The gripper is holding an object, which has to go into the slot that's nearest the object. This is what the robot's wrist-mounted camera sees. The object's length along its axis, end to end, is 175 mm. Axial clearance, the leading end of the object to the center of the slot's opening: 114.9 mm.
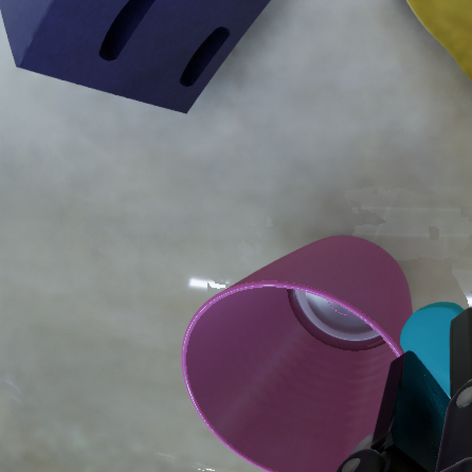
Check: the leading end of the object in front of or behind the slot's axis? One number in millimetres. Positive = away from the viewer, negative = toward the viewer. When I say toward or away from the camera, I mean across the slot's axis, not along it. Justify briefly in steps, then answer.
Leading end at (416, 310), slot at (203, 56)
Gap along the axis ≈ 114.9 mm
Pushed straight in, it lands at (205, 69)
Its miss has a component of 11.3 px away from the viewer
Scale that way ≈ 1.81 px/mm
Offset = 11.3 / 1.81 = 6.2 mm
Final answer: 6.2

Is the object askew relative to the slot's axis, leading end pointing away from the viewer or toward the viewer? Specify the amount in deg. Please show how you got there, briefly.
If it were straight, the object would be seen about 83° from end-on
It's seen about 89° from end-on
Its back end leans 89 - 83 = 6° away from the viewer, so its leading end points toward the viewer
Final answer: 6° toward

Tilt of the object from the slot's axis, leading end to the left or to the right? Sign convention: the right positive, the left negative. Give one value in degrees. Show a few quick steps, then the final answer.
Leading end at (416, 310)
10 mm back along its center line: (437, 338)
If it were straight, that would be at (440, 336)
The difference has a component of 4.4 px to the left
At about 3.54 px/mm, that's 4.4 / 3.54 = 1.2 mm
Its back end leans asin(1.2 / 10) = 7° that way, so its leading end points to the right
Final answer: 7
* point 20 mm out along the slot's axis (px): (229, 89)
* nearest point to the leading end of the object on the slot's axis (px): (419, 304)
